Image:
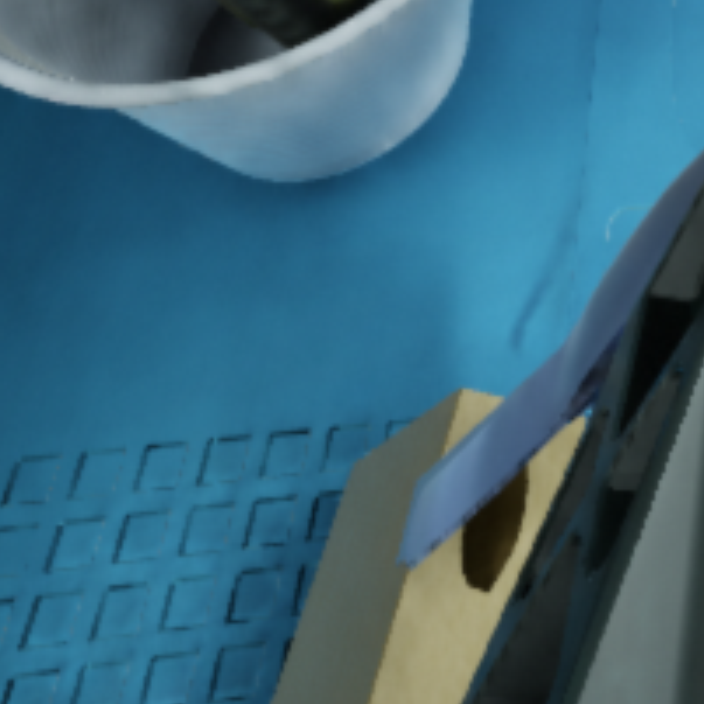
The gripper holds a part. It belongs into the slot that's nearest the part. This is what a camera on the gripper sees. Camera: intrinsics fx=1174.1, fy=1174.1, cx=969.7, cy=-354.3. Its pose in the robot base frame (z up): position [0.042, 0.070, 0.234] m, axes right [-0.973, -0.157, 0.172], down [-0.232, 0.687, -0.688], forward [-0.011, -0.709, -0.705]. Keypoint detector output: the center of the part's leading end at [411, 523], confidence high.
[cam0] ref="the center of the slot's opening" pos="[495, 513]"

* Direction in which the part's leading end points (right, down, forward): [-0.59, 0.67, 0.45]

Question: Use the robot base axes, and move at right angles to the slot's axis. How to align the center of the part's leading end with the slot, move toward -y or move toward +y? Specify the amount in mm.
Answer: -y, 3.4 mm

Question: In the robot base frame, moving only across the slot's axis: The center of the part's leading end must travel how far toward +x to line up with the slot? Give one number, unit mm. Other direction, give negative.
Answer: -8.1

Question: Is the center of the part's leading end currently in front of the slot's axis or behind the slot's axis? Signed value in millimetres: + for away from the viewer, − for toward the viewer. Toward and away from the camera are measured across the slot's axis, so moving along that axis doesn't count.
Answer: -9.4

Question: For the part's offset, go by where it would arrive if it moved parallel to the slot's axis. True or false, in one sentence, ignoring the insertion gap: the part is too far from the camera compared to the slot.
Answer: False, it is not too far from the camera.

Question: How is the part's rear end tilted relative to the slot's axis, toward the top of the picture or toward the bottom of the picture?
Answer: Up

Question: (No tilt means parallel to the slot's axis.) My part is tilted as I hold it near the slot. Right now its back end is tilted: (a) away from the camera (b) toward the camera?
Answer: a

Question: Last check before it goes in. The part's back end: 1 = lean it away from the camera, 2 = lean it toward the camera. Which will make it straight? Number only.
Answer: 2
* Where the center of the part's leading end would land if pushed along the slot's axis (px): [406, 527]

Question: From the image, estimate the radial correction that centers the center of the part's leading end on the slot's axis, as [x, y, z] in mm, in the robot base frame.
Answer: [-8.1, -3.4, -4.7]
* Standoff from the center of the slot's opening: 1.7 mm

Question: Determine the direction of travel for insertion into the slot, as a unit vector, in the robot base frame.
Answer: [0.45, 0.15, -0.88]

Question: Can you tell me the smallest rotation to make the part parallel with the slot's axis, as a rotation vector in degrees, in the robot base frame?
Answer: [-5, -2, -3]
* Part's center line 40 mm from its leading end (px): [569, 380]
